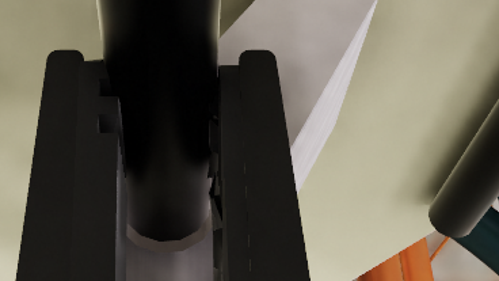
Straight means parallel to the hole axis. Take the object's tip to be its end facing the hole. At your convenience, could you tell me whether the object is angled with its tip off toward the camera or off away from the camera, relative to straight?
Toward

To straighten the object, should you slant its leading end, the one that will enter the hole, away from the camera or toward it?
away

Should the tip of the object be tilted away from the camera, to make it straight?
Yes
